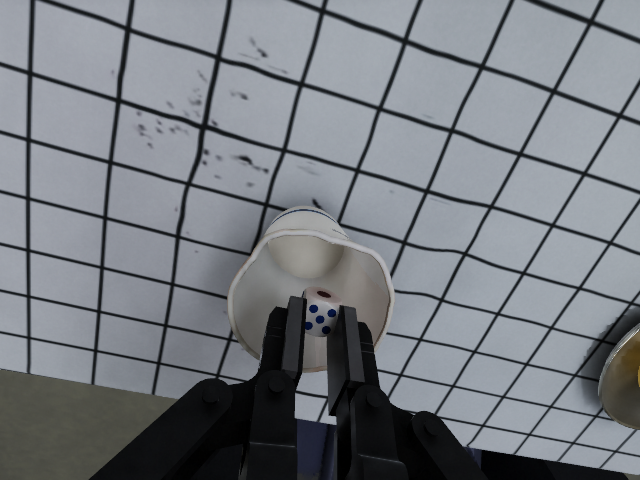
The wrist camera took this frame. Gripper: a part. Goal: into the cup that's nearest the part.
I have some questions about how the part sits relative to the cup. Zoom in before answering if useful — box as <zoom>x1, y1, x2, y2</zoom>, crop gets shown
<zoom>140, 150, 470, 480</zoom>
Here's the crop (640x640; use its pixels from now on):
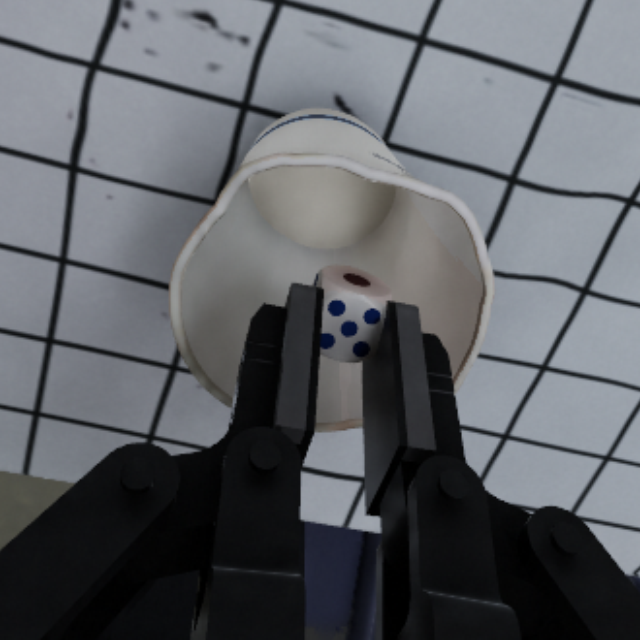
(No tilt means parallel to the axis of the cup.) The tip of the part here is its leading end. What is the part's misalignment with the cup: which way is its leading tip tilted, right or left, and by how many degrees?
Left, 2.7 degrees
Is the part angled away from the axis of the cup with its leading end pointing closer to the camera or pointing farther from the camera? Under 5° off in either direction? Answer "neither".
farther
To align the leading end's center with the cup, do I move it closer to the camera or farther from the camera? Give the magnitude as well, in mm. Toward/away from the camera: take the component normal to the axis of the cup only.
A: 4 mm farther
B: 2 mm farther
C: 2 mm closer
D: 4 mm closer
A
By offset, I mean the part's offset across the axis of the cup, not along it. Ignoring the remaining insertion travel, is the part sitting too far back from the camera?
No.
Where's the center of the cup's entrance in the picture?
(339, 306)
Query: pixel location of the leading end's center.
(343, 297)
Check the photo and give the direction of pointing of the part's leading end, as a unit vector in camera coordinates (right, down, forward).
[-0.08, -0.24, 0.97]
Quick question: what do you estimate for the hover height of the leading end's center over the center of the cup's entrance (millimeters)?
3
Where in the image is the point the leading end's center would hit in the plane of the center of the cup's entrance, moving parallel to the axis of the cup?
(343, 291)
